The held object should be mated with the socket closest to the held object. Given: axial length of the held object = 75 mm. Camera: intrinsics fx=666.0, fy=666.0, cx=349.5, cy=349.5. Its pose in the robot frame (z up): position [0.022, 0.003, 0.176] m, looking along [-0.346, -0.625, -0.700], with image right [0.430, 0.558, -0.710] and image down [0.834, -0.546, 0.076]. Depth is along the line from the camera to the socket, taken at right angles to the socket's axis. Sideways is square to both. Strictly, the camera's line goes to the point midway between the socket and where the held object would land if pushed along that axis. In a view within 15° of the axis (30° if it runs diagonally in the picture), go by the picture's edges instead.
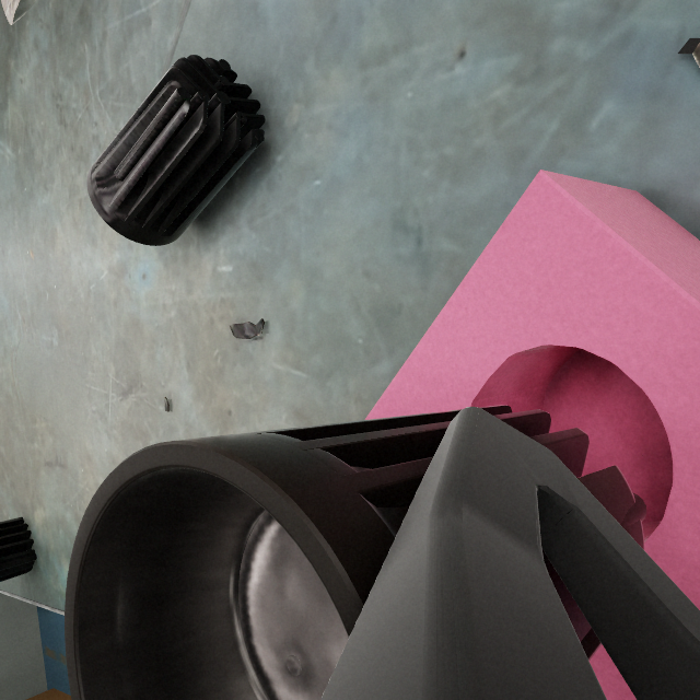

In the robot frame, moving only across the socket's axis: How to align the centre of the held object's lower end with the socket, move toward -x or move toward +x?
-x
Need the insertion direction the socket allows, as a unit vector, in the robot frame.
[0.00, 0.00, -1.00]
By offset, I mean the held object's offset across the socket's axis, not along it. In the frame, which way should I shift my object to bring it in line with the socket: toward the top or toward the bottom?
top
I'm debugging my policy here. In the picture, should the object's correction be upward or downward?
Upward
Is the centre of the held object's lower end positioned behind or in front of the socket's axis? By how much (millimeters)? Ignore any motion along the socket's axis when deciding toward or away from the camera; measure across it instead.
In front, 0.9 mm
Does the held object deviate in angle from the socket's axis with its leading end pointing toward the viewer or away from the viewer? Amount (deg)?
Away, 7.3 degrees
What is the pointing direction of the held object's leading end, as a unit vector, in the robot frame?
[-0.02, -0.13, -0.99]
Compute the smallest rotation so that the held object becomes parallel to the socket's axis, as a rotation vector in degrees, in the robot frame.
[7, -1, 0]
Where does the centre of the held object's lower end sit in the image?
[524, 522]
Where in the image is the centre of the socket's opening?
[557, 454]
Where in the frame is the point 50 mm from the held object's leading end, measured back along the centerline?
[356, 612]
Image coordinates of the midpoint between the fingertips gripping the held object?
[398, 550]
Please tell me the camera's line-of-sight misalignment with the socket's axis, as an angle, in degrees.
30.9 degrees
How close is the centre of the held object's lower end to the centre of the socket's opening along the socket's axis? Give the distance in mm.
22.5 mm
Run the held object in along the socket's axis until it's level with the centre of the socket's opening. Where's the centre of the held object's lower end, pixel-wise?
[581, 494]
